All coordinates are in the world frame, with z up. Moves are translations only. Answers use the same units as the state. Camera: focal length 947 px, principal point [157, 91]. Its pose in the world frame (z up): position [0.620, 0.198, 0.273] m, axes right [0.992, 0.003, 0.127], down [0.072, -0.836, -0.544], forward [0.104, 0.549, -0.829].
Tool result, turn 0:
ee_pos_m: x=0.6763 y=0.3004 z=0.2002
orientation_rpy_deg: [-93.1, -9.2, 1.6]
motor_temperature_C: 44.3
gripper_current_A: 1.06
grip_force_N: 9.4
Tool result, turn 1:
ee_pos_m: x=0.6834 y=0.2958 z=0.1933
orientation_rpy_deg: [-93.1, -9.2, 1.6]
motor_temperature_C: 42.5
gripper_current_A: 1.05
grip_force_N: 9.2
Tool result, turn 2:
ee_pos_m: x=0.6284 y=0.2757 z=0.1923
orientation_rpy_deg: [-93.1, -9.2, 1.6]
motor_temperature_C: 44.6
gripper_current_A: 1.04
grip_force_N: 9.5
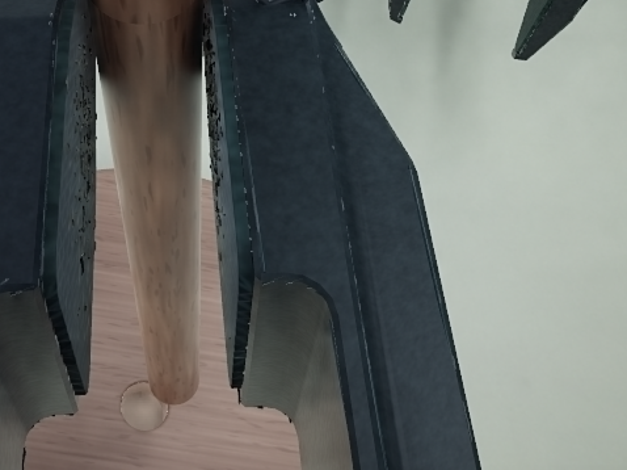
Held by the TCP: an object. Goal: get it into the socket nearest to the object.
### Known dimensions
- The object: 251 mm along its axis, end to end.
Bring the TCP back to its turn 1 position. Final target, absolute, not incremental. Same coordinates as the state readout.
x=0.6834 y=0.2958 z=0.1933
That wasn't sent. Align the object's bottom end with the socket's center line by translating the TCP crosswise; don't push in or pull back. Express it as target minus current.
x=-0.0029 y=0.0033 z=0.0000
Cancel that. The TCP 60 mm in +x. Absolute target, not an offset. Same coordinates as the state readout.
x=0.6884 y=0.2757 z=0.1923
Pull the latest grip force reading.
9.5 N
